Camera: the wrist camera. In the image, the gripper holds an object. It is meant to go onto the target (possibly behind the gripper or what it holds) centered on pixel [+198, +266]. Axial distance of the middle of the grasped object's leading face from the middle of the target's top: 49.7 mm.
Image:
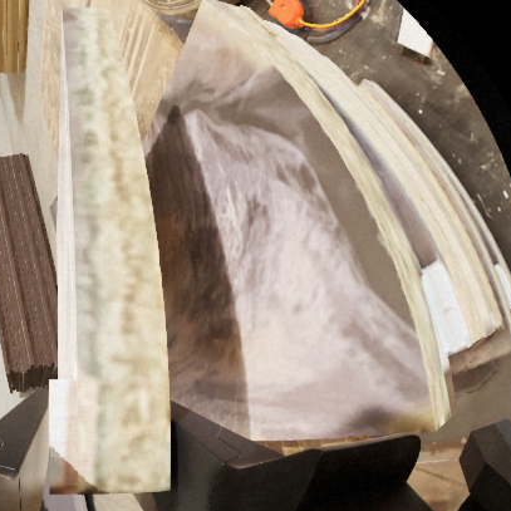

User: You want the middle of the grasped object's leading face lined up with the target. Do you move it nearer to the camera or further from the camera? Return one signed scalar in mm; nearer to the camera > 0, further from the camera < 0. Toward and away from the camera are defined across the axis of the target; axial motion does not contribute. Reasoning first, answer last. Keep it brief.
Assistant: Leading end at [99, 276], target at [198, 266]
Gap along the axis ≈ 49.7 mm
Pushed straight on, it lands at [178, 267]
Its miss has a component of 19.8 px further from the camera
Scale that way ≈ 0.89 px/mm
Offset = 19.8 / 0.89 = 22.2 mm
=> 22.2

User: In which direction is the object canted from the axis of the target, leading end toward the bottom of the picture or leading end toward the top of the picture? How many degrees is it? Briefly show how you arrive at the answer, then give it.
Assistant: Leading end at [99, 276]
20 mm back along its center line: [62, 276]
If it were straight, that would be at [63, 281]
The difference has a component of 5.6 px toward the top of the picture
At about 1.84 px/mm, that's 5.6 / 1.84 = 3.0 mm
Its tail end leans asin(3.0 / 20) = 9° that way, so its leading end points toward the bottom of the picture
=> 9° down

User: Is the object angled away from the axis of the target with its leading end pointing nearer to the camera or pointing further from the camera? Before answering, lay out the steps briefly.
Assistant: If it were straight, the object would be seen about 73° from end-on
It's seen about 82° from end-on
Its tail end leans 82 - 73 = 9° further from the camera, so its leading end points nearer to the camera
=> Nearer

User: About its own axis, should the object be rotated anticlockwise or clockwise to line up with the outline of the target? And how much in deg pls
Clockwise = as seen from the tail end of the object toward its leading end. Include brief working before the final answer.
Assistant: Across its leading end, its midline runs from [90, 149] to [103, 452]
Matched to the target, that would run from [90, 151] to [104, 452]
So it's rolled about 1° clockwise
=> 1° anticlockwise
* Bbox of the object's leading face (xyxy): [79, 8, 170, 490]
